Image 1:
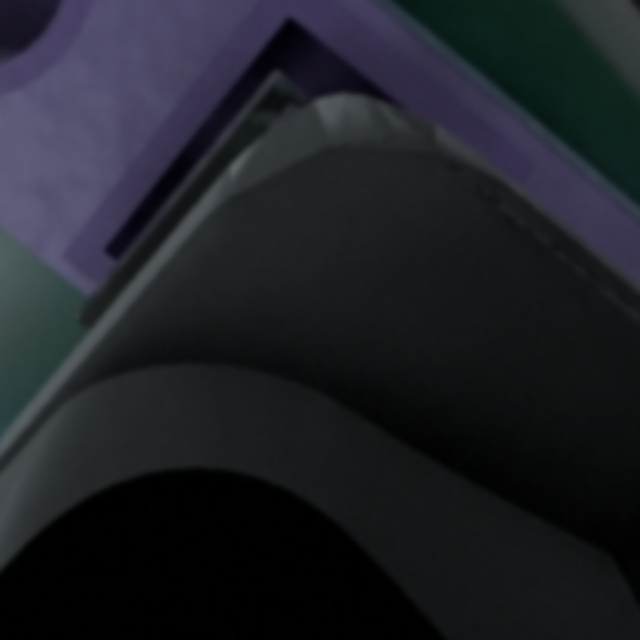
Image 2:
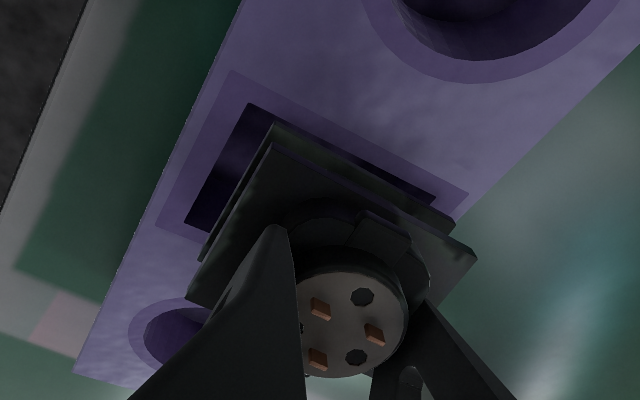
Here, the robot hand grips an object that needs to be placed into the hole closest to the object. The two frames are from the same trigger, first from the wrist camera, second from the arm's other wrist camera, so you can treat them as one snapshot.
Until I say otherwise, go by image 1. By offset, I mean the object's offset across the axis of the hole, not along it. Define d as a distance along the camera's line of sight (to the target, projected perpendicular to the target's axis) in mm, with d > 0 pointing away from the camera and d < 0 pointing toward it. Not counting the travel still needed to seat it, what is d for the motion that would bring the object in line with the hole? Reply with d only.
-5.3

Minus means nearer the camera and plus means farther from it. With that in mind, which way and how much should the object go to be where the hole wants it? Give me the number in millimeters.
-5.3 mm

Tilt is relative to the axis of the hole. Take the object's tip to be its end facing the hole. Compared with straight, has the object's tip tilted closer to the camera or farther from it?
Closer to the camera.

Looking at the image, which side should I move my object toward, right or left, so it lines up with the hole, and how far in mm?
Right, 1.3 mm

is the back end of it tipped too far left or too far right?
right
